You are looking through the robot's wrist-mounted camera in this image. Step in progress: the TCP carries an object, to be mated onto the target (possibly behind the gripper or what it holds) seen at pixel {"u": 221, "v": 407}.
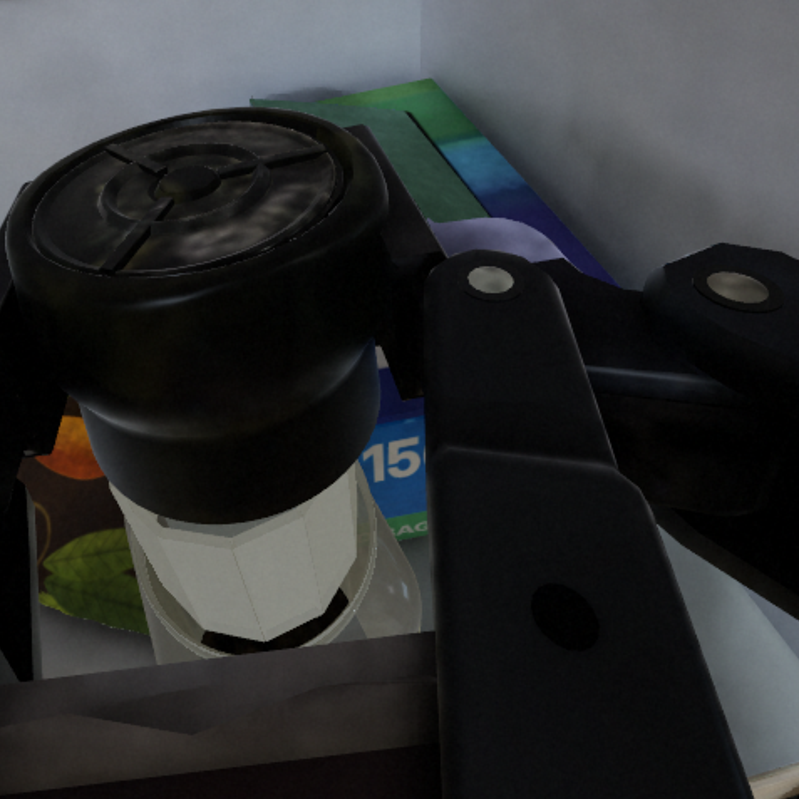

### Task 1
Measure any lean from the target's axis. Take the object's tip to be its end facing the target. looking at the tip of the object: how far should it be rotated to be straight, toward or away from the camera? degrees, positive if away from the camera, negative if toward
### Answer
+10°
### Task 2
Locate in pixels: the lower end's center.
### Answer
(231,387)
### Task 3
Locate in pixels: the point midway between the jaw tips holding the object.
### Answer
(204,199)
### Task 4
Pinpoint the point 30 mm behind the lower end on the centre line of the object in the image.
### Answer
(196,232)
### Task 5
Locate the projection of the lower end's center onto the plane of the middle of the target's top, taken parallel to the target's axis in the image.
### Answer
(235,402)
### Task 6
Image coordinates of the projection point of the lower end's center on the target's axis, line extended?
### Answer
(217,392)
